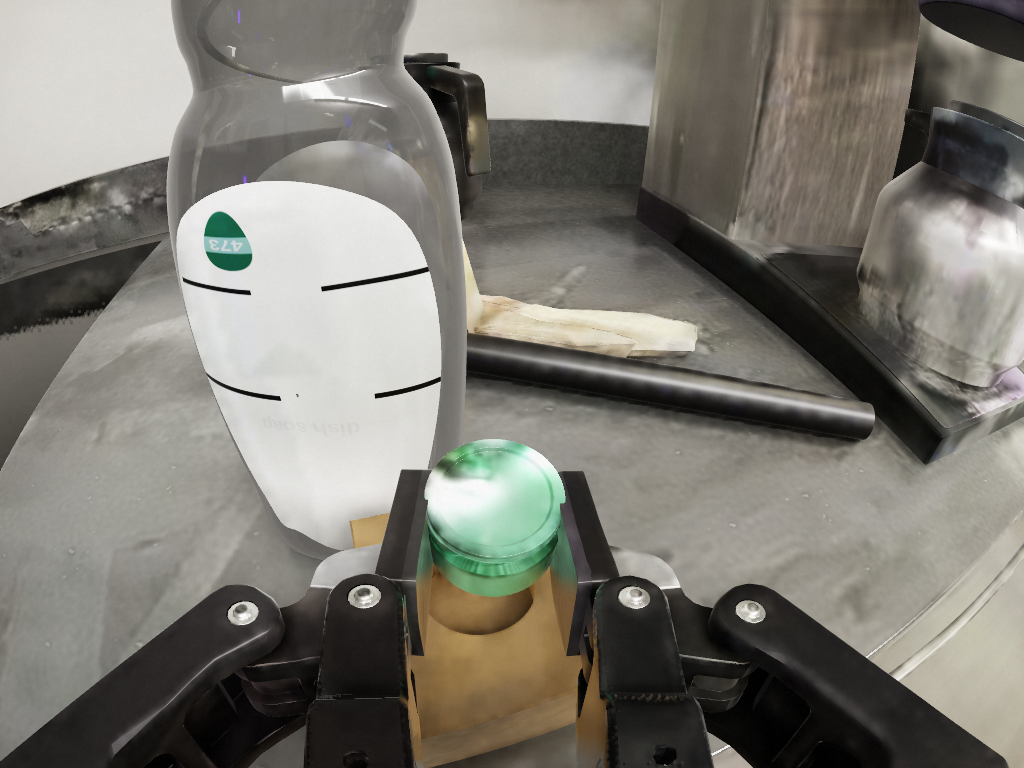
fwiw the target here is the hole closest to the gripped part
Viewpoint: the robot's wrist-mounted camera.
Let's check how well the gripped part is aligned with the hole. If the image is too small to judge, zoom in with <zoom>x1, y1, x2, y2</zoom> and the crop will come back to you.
<zoom>320, 420, 610, 710</zoom>
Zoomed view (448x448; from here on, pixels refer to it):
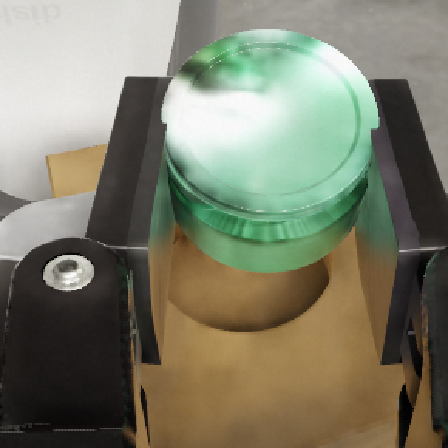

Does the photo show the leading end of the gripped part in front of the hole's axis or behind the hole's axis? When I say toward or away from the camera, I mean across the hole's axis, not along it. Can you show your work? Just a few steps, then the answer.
Leading end at [265, 182], hole at [242, 251]
Gap along the axis ≈ 24.6 mm
Pushed straight in, it lands at [264, 263]
Its miss has a component of 11.7 px toward the viewer
Scale that way ≈ 4.66 px/mm
Offset = 11.7 / 4.66 = 2.5 mm
Answer: in front

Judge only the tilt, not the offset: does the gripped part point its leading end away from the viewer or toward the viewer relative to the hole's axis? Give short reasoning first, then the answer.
If it were straight, the gripped part would be seen about 37° from end-on
It's seen about 27° from end-on
Its rear end leans 37 - 27 = 10° toward the viewer, so its leading end points away from the viewer
Answer: away

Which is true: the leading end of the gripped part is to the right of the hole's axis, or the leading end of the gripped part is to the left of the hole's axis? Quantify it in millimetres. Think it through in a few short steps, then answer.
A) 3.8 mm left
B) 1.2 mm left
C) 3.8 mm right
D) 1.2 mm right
Leading end at [265, 182], hole at [242, 251]
Gap along the axis ≈ 24.6 mm
Pushed straight in, it lands at [264, 263]
Its miss has a component of 21.3 px to the right
Scale that way ≈ 5.6 px/mm
Offset = 21.3 / 5.6 = 3.8 mm
Answer: C
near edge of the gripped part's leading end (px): [266, 274]
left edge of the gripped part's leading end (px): [166, 180]
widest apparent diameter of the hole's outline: 182 px
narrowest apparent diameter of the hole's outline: 152 px
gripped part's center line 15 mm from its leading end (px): [267, 133]
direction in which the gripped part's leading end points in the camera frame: [-0.05, 0.70, 0.71]
